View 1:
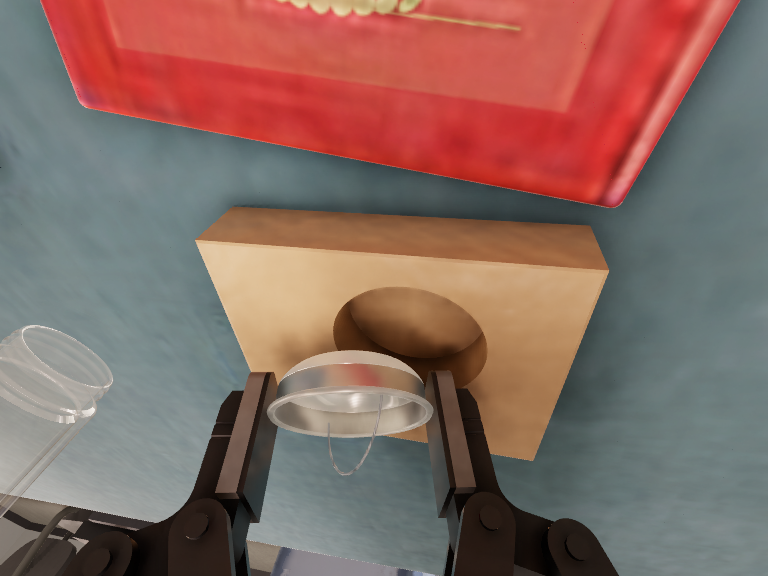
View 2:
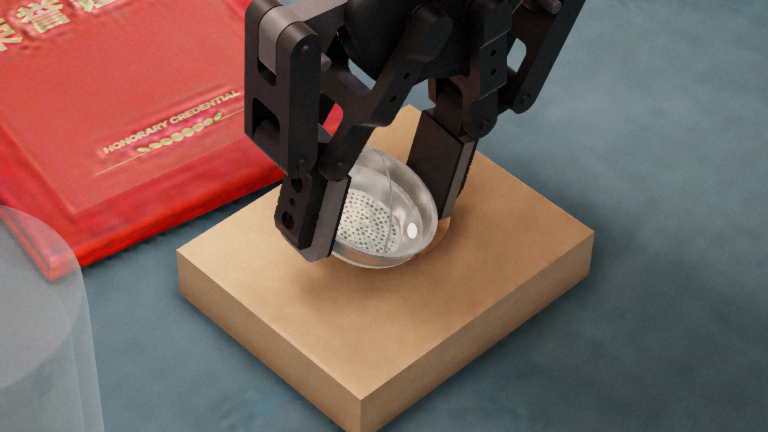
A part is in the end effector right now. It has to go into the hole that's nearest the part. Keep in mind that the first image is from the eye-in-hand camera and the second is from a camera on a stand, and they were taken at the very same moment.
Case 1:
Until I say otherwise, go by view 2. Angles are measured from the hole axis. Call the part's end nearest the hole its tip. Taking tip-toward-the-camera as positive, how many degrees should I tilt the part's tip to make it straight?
4 degrees

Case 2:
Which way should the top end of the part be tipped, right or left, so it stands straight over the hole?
It should be tipped left.

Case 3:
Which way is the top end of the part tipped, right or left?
It's tipped right.

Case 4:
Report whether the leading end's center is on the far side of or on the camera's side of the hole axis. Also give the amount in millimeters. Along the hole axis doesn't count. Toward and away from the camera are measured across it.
15.9 mm to the camera's side

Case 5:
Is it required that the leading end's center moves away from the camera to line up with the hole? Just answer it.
yes

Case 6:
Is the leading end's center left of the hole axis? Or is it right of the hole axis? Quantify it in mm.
8.6 mm left

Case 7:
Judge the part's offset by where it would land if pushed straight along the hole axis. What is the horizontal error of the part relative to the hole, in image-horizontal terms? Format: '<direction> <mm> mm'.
left 8.6 mm

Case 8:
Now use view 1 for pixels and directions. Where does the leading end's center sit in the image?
[352, 372]

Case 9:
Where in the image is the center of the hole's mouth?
[407, 347]

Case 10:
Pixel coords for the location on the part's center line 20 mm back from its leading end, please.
[351, 434]

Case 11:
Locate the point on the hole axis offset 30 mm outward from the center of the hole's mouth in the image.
[390, 427]

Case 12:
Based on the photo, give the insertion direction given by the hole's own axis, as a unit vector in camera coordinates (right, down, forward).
[0.21, -0.62, 0.76]

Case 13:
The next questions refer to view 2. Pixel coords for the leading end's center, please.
[355, 225]

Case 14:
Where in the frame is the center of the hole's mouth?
[379, 213]

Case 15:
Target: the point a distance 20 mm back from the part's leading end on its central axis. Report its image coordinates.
[376, 190]

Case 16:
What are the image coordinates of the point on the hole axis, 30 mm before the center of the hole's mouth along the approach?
[381, 153]

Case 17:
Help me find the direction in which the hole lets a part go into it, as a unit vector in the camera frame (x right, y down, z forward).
[-0.02, 0.72, 0.70]

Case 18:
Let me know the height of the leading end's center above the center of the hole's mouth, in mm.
9.1

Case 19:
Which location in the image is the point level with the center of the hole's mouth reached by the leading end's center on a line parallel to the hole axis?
[355, 243]

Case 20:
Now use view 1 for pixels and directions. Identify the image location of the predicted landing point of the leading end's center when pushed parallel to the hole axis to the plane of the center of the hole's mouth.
[359, 351]

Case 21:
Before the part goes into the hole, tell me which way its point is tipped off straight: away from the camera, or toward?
Toward

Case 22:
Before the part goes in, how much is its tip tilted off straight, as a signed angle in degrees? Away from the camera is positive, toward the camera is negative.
-14°
